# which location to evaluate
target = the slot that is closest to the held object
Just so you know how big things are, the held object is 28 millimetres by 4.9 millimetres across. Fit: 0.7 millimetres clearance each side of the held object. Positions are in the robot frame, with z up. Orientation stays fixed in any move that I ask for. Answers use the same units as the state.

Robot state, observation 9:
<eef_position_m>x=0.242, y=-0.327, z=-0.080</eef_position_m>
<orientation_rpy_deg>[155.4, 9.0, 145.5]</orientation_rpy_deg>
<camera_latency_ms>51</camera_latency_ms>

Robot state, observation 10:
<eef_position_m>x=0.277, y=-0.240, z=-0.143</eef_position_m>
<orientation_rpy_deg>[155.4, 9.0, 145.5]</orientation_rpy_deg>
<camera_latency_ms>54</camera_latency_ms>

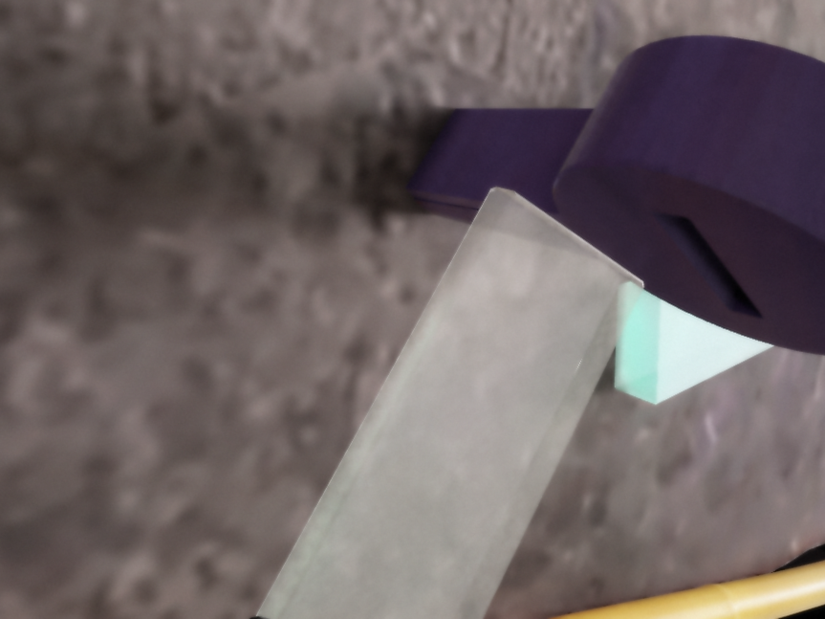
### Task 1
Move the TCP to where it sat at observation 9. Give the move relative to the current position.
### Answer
x=-0.035, y=-0.087, z=0.063
